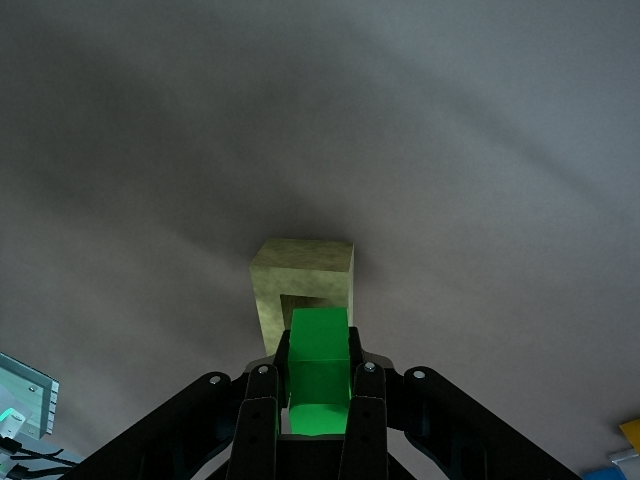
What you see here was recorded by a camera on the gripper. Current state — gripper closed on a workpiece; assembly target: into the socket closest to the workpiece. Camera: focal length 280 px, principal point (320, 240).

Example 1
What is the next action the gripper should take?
Tilt the workpiece's back end 9.6° to the left and 3.0° away from the viewer, pivoting on its leading end. Shift the workpiece 13 mm to the left and 9 mm away from the viewer. Then slide it straight in.
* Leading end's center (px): (322, 345)
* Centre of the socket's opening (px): (306, 331)
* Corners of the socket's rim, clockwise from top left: (279, 294), (327, 298), (330, 363), (289, 358)
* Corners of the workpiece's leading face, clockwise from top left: (293, 308), (346, 306), (347, 376), (302, 377)
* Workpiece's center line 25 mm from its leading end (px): (322, 380)
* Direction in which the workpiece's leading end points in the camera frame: [0.01, -0.47, 0.88]
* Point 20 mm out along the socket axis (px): (299, 354)
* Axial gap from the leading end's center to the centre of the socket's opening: 16 mm
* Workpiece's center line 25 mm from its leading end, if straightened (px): (314, 380)
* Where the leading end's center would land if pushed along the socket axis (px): (326, 327)
